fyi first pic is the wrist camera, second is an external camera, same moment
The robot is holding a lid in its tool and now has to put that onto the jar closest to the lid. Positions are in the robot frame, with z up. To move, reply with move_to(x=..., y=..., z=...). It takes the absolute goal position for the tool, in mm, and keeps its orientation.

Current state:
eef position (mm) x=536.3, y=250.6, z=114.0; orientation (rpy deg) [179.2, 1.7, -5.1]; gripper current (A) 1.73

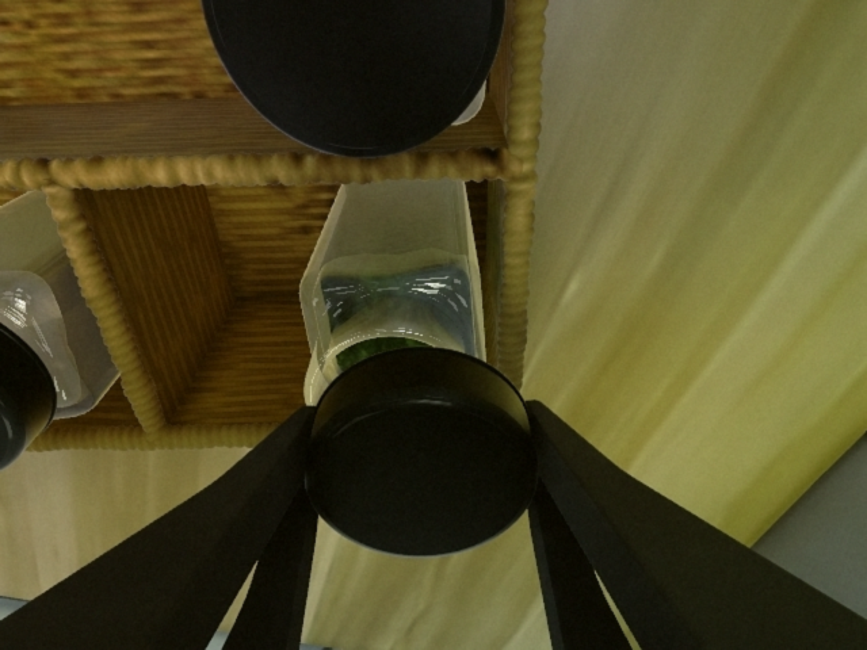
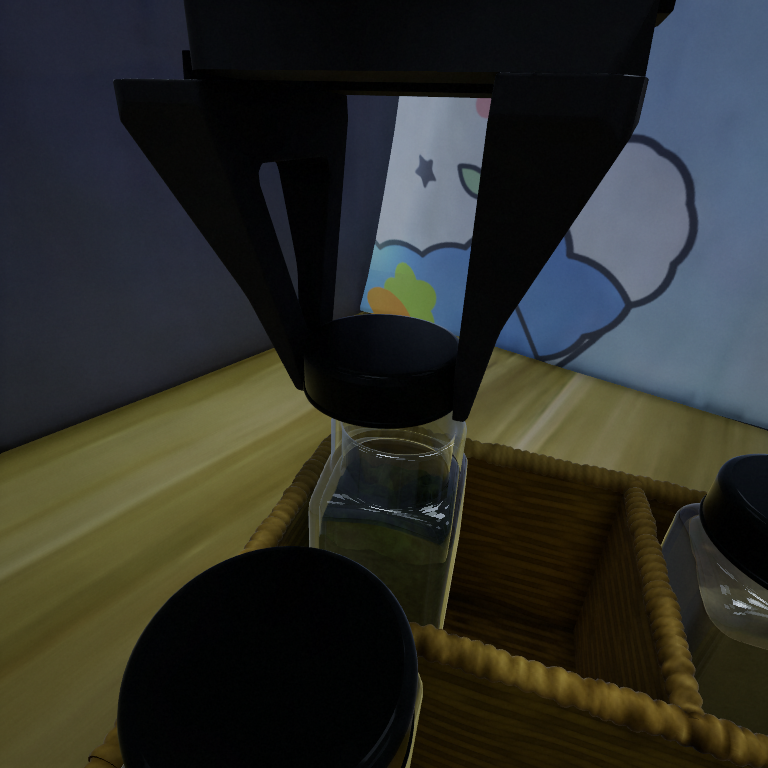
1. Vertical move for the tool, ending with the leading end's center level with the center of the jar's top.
move_to(x=536.3, y=250.6, z=106.3)

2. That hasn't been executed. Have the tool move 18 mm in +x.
move_to(x=554.3, y=250.6, z=114.0)
